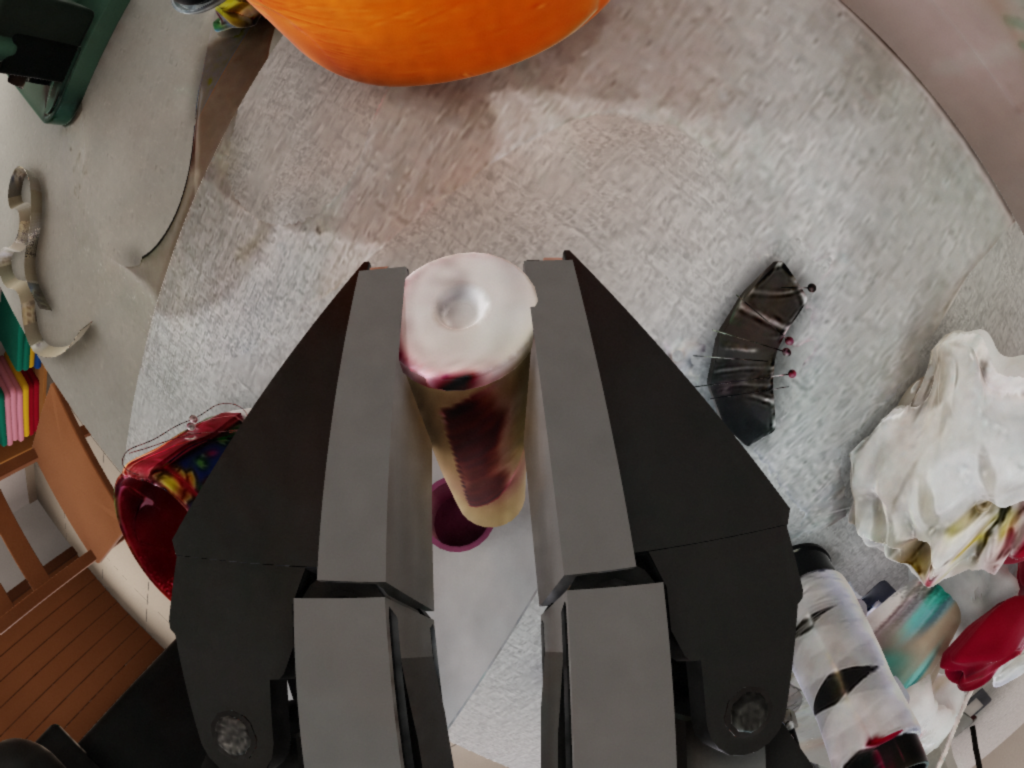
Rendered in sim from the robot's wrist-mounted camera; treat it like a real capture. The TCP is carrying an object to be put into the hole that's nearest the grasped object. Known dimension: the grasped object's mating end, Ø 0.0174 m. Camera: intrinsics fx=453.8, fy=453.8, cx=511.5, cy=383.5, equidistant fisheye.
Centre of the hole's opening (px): (457, 513)
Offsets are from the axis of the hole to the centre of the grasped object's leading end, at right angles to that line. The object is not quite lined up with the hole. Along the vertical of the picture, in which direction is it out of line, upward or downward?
Upward
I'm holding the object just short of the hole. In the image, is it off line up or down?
up
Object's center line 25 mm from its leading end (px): (484, 458)
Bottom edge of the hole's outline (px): (456, 546)
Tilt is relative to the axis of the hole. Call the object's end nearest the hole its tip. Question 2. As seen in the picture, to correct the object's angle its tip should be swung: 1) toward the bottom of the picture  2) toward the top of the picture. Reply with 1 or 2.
2
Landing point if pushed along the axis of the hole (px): (492, 506)
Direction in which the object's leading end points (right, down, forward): [0.01, 0.51, 0.86]
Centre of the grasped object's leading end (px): (490, 494)
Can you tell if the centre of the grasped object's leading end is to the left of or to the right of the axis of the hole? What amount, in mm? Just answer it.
10 mm right
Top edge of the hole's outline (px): (458, 480)
